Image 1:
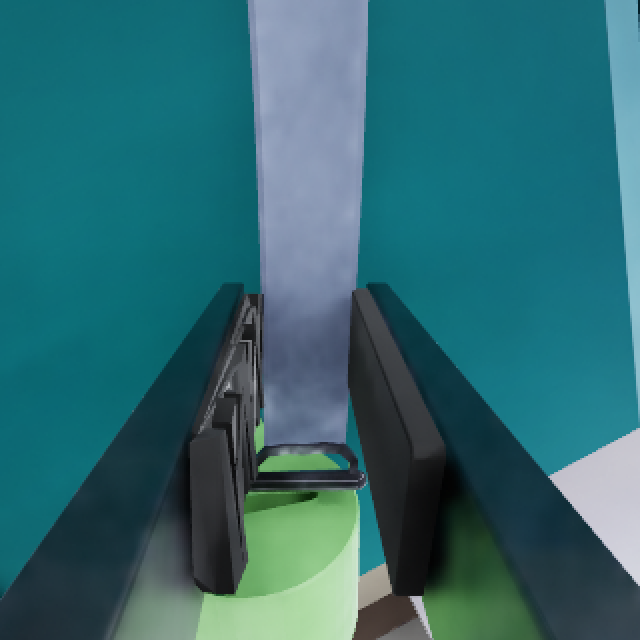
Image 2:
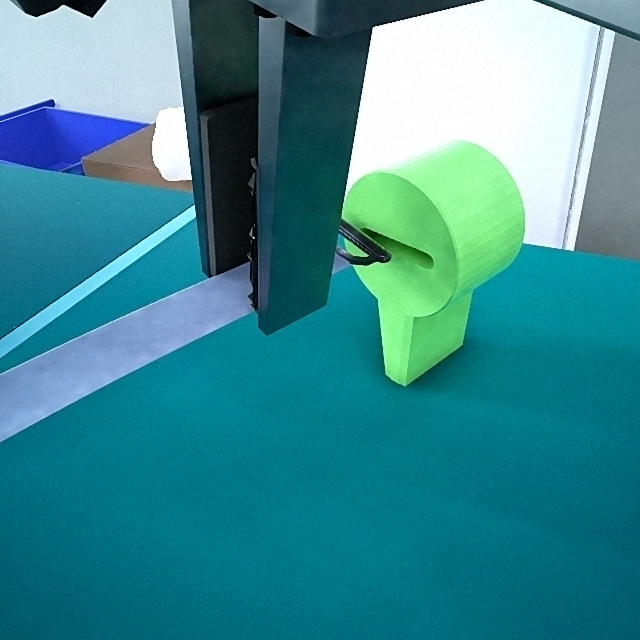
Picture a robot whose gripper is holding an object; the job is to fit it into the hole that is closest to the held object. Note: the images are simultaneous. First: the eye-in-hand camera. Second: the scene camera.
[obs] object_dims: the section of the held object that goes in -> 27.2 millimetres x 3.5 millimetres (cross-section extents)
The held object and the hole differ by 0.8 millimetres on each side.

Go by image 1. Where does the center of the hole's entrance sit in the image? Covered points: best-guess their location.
(255, 503)

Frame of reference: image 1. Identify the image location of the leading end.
(303, 489)

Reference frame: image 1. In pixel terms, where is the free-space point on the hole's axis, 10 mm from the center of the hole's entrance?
(251, 467)

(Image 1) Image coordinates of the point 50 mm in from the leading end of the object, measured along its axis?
(292, 263)

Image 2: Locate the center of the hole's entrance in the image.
(394, 247)

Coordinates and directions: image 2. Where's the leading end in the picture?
(361, 233)

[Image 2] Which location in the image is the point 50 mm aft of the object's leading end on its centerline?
(222, 304)

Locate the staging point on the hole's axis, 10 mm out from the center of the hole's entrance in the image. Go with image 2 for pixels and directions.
(370, 260)

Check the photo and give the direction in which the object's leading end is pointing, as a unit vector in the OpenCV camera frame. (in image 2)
[0.74, -0.43, 0.51]

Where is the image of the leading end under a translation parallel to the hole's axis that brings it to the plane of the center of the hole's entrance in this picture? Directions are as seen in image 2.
(368, 230)

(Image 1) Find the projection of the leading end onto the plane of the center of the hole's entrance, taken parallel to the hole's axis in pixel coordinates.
(304, 500)

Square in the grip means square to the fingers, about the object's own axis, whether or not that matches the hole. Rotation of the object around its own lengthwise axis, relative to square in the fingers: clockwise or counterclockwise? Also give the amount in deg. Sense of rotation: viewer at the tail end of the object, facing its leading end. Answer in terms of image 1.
clockwise, 0.7 degrees

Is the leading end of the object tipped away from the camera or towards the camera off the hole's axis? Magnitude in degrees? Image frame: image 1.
towards, 0.7 degrees

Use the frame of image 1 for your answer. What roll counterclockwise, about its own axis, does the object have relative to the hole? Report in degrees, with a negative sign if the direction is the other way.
-13.3
